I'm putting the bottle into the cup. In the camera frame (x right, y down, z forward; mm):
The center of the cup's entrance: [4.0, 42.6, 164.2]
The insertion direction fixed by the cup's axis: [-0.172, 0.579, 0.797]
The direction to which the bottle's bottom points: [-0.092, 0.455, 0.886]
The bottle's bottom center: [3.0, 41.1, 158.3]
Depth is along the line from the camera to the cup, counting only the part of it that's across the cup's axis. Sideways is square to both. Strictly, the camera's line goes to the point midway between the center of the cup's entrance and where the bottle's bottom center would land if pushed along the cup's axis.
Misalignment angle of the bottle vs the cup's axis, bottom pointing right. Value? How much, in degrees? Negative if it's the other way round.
0
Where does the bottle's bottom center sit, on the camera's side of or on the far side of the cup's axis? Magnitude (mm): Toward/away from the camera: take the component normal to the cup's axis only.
Camera's side, 2.9 mm
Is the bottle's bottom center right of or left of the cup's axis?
Left
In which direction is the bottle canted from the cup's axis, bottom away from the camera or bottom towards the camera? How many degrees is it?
Away, 10 deg
